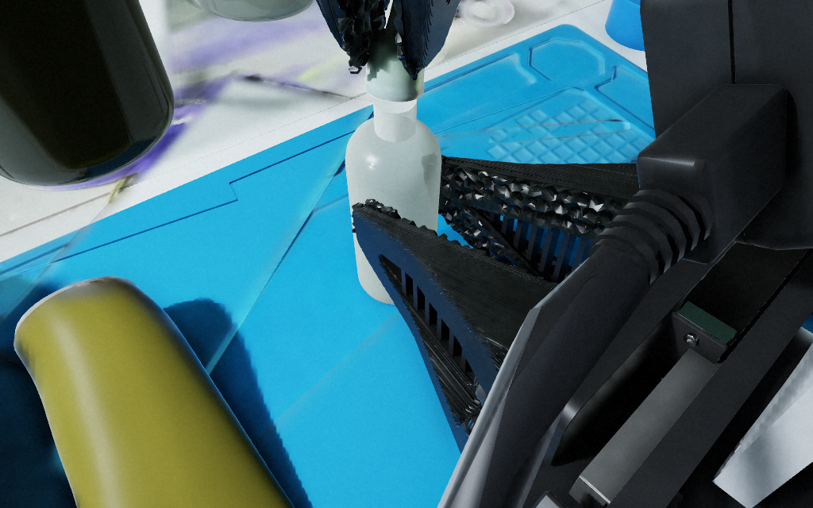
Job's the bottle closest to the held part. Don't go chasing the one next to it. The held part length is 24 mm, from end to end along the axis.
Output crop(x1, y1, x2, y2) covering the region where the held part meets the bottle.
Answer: crop(340, 40, 450, 150)
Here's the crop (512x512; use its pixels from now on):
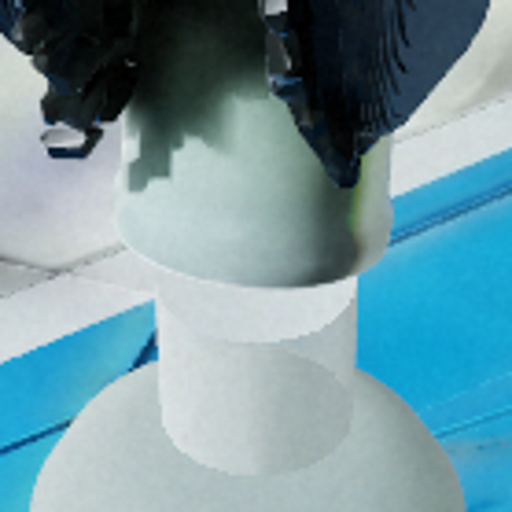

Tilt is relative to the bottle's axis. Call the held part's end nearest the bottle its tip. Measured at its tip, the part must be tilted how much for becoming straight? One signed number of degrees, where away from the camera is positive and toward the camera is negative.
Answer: +12°

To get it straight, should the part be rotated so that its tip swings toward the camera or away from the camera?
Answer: Away from the camera

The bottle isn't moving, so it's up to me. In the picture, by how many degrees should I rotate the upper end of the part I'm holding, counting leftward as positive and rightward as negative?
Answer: 5°

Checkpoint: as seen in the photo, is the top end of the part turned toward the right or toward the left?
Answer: right

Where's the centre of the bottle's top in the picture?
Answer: (256, 277)

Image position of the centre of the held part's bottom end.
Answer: (251, 225)

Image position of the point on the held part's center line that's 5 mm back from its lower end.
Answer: (258, 134)

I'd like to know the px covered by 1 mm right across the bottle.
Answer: 18.7

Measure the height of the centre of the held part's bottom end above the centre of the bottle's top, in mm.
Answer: 3.2 mm

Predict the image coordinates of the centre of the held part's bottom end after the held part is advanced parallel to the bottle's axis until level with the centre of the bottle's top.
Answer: (252, 276)

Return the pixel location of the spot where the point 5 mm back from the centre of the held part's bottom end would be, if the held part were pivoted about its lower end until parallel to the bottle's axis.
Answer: (250, 144)
